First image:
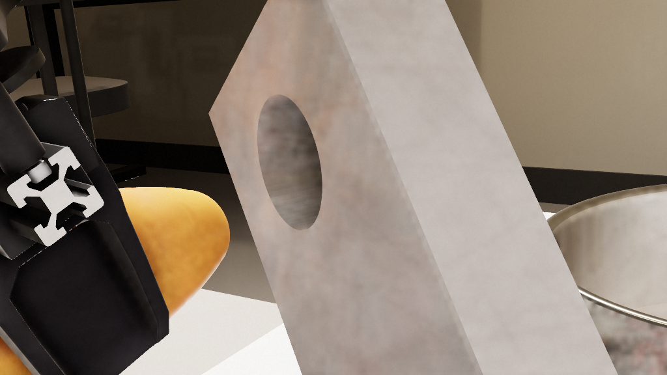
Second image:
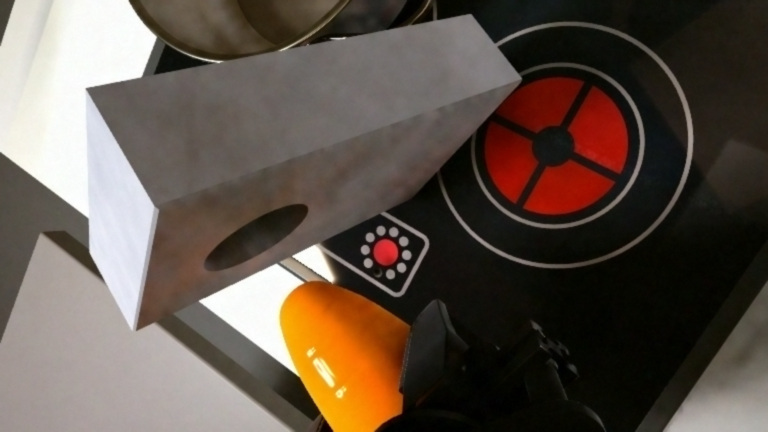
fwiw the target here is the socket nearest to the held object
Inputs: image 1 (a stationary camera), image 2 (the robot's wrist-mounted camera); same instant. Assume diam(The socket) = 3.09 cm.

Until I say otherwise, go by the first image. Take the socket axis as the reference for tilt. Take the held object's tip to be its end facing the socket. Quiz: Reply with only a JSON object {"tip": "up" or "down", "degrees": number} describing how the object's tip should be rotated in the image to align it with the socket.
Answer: {"tip": "down", "degrees": 9}

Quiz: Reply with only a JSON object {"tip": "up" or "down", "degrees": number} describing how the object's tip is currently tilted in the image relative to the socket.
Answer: {"tip": "up", "degrees": 9}

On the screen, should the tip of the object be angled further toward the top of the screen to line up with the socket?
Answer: No

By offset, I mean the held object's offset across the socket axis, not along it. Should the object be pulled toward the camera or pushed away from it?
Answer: pulled

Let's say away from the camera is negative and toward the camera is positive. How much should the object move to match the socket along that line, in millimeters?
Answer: +9.6 mm

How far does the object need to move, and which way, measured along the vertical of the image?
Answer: 9.0 mm toward the top

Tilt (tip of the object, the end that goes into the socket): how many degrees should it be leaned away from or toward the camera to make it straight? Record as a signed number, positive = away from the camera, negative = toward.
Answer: -8°

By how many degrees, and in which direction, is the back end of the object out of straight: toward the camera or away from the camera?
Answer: 8°, toward the camera
